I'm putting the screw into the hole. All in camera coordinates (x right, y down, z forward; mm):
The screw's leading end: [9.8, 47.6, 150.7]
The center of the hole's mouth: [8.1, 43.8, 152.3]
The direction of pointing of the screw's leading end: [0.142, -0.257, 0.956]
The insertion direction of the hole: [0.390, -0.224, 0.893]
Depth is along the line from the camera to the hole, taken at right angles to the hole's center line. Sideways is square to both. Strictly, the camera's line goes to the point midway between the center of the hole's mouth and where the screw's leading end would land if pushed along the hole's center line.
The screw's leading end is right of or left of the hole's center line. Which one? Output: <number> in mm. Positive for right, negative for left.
3.8
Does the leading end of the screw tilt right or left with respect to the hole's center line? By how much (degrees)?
13 degrees left
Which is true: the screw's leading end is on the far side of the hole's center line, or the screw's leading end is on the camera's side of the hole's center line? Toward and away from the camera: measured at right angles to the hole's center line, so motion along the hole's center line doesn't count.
far side
